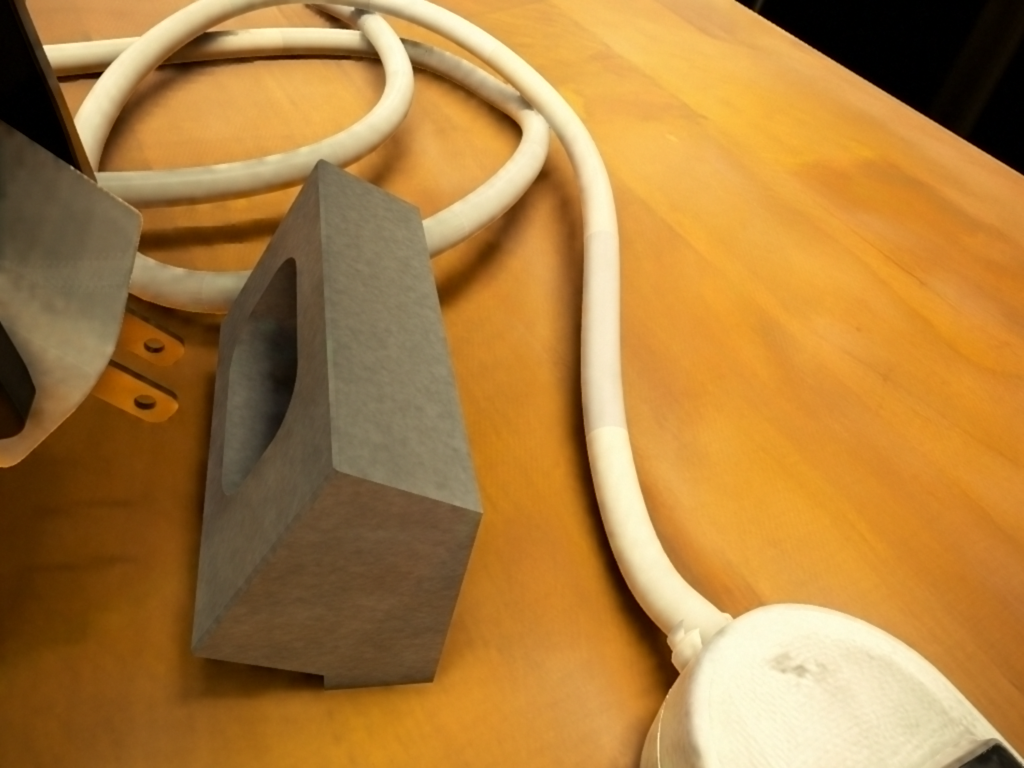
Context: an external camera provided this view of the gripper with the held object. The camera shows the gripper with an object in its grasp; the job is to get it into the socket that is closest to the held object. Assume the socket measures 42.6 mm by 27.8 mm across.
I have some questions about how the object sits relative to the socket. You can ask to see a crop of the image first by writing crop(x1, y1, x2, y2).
crop(0, 160, 570, 730)
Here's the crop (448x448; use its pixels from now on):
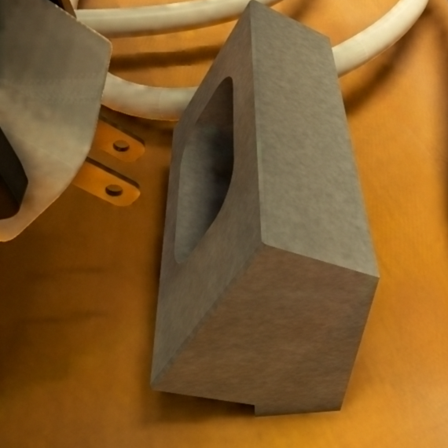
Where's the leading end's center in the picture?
(137, 175)
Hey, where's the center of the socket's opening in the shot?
(204, 164)
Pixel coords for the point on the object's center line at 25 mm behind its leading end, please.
(12, 108)
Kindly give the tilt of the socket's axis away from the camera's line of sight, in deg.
74.8°
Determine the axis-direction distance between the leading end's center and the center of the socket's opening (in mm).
12.9 mm
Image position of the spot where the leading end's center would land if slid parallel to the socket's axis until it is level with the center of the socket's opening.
(199, 195)
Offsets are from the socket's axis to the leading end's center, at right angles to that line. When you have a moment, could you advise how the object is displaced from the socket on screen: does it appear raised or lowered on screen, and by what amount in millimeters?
Lowered, 6.4 mm
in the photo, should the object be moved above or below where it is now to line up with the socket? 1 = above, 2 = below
1
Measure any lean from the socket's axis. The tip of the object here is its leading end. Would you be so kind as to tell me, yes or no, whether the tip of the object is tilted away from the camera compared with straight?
Yes
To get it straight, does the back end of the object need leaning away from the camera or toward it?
Away from the camera
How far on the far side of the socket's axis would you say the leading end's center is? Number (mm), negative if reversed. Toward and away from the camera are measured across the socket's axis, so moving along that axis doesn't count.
-4.8
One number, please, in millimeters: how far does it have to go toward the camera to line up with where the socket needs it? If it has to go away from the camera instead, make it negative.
-4.8 mm
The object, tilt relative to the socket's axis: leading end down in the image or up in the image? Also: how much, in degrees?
down, 10.6°
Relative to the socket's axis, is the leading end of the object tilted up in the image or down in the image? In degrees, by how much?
down, 10.6°
